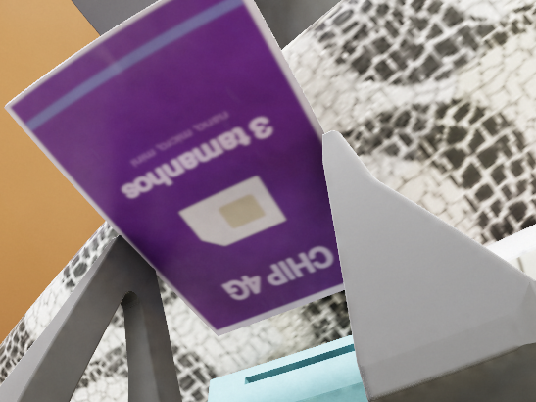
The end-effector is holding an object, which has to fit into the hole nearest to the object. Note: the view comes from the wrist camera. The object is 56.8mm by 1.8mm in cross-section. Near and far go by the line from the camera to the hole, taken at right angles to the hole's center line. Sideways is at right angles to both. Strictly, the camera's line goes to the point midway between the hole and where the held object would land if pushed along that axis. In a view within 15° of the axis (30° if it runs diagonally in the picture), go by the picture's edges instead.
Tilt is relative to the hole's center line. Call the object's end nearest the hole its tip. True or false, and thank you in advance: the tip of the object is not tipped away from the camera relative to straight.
False
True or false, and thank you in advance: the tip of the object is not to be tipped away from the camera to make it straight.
True
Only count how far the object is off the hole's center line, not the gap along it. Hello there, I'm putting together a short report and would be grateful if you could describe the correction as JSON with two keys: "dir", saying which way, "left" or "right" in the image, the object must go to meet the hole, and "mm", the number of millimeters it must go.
{"dir": "left", "mm": 4.1}
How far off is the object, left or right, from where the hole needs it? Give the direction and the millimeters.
4.1 mm right
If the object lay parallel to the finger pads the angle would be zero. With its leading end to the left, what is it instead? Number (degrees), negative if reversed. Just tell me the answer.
1
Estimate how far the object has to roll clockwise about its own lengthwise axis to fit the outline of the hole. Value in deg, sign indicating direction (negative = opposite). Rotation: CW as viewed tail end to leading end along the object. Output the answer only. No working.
1
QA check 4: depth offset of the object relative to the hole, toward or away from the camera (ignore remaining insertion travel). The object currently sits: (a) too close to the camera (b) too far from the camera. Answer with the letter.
a
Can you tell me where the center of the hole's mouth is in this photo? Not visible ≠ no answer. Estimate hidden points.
(321, 357)
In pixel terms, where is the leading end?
(301, 303)
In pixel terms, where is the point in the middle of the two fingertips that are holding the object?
(228, 202)
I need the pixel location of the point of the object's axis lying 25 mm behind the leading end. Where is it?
(260, 248)
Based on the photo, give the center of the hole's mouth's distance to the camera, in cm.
17.1 cm
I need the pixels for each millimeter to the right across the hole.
3.1
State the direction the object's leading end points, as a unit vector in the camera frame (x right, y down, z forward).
[0.41, 0.58, 0.71]
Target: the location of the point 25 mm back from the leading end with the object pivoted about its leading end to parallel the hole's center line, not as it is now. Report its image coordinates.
(260, 241)
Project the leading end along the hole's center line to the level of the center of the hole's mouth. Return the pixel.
(335, 355)
